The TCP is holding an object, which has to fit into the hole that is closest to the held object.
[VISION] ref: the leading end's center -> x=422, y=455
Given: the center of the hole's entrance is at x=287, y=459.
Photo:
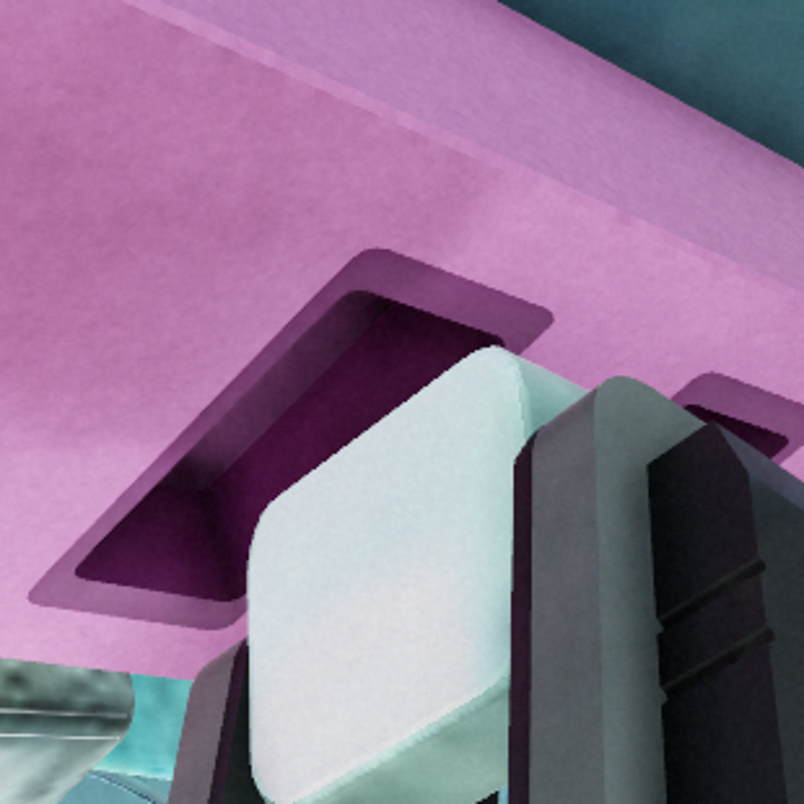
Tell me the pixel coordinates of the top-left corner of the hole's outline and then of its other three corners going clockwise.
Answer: x=350, y=285, x=512, y=341, x=234, y=604, x=65, y=576
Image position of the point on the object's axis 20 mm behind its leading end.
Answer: x=442, y=742
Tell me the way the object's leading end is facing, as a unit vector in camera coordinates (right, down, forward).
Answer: [-0.08, -0.74, 0.67]
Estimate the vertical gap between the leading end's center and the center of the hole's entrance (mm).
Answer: 7.7 mm
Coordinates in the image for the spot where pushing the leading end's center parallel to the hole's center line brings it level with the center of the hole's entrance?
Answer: x=387, y=367
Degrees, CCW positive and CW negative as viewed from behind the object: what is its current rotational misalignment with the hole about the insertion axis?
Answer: 2°
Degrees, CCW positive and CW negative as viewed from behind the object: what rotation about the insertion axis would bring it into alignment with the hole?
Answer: -2°
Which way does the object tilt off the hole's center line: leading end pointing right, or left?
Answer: Right
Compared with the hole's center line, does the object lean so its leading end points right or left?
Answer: Right
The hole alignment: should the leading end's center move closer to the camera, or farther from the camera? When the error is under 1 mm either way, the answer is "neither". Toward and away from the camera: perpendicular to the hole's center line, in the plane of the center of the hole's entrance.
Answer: Farther
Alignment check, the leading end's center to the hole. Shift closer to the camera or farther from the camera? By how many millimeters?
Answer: Farther, 6.3 mm
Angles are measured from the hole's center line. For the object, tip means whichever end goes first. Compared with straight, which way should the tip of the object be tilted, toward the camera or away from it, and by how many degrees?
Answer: Toward the camera, 2°
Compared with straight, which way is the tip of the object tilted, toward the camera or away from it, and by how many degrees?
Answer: Away from the camera, 2°
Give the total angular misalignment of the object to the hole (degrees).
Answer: 15°
